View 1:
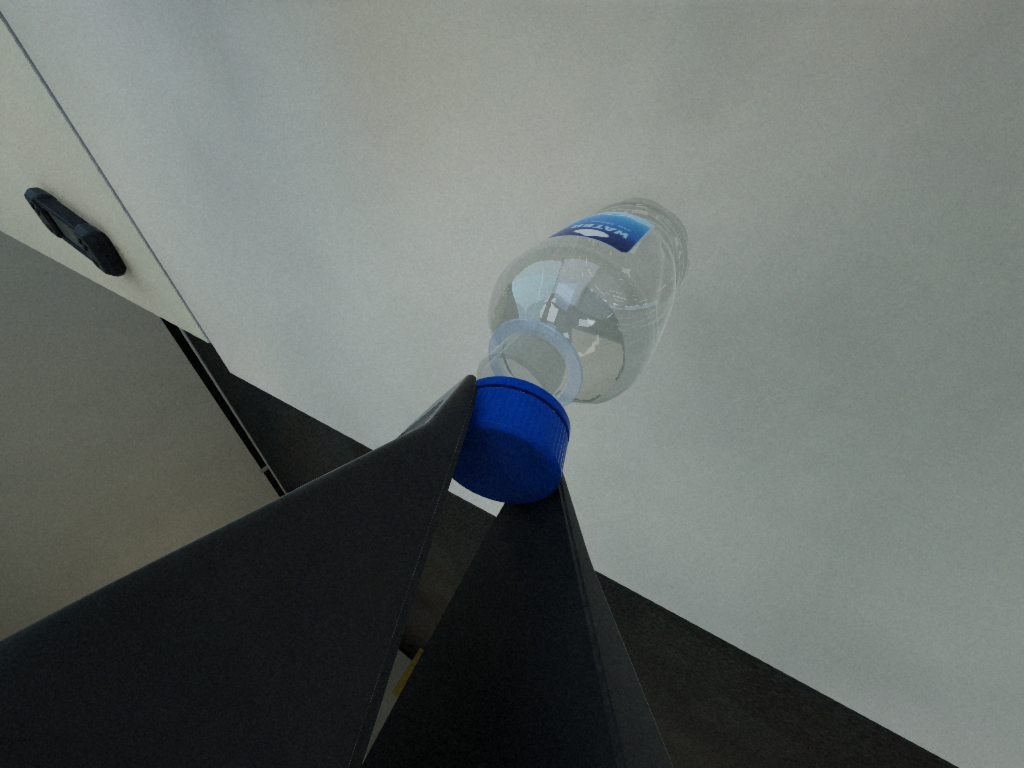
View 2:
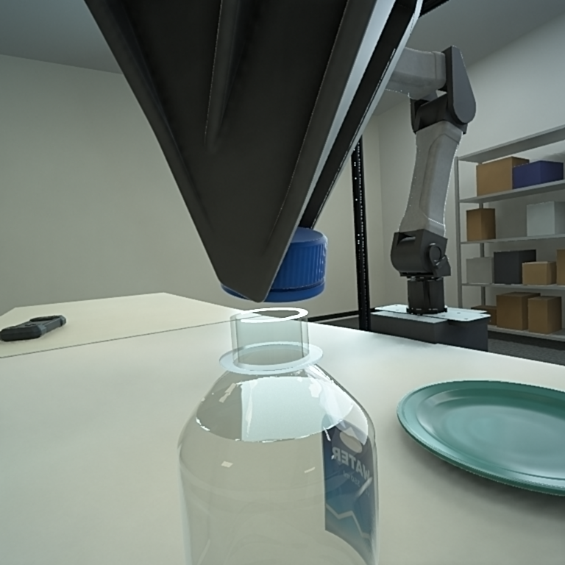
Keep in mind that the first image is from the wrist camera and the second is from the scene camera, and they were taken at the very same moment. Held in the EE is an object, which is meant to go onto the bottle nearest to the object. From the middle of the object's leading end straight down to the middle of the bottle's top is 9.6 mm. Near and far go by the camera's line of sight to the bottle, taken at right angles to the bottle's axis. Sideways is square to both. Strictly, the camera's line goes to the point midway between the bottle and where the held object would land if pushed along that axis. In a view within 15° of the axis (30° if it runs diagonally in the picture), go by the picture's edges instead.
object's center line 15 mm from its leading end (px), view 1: [495, 468]
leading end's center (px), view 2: [272, 284]

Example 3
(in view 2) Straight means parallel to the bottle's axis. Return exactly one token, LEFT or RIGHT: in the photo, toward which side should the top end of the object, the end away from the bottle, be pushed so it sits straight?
LEFT
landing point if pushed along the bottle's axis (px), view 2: [274, 316]
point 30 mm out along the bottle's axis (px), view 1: [444, 464]
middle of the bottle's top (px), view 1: [511, 390]

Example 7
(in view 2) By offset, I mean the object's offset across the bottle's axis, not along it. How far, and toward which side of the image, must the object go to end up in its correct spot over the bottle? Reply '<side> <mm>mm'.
left 1.8mm

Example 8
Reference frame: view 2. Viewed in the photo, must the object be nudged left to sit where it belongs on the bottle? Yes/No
Yes
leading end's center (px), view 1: [511, 421]
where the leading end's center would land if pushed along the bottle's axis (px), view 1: [529, 400]
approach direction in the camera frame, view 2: [0.06, 1.00, 0.07]
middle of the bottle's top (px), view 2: [268, 314]
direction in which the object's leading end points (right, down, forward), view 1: [0.25, -0.64, 0.73]

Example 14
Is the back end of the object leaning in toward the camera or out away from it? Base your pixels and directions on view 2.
toward

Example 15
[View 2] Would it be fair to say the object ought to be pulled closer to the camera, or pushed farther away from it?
pushed

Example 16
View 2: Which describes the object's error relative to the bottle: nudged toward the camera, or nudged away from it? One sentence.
It's nudged toward the camera.
